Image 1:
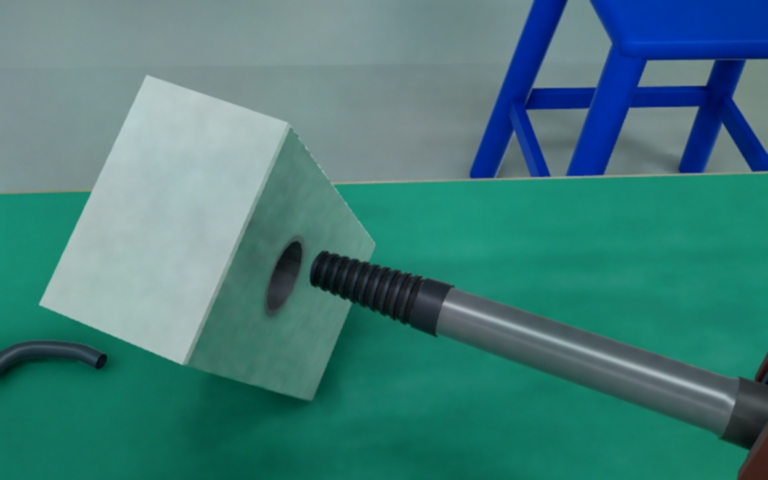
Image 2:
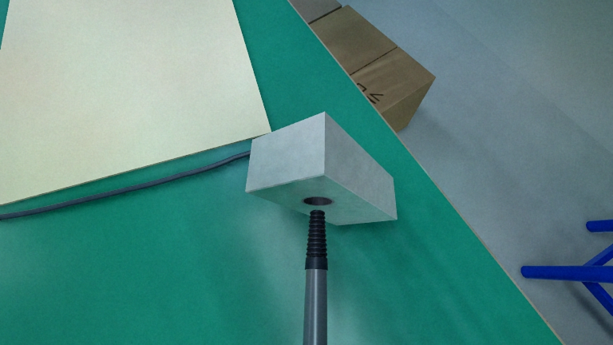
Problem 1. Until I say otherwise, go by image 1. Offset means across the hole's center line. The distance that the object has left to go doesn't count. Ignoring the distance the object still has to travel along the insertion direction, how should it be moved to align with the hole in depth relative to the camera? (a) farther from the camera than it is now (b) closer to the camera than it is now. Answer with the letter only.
a
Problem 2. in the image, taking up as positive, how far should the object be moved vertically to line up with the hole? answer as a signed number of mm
-4.3 mm
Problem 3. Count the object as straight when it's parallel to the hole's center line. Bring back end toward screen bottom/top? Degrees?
Toward screen bottom, 2°
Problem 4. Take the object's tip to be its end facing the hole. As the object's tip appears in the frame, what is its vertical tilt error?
Tip tilted down
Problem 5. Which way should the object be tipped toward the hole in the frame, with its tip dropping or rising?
rising
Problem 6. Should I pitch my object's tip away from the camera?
No.
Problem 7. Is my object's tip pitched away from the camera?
Yes.
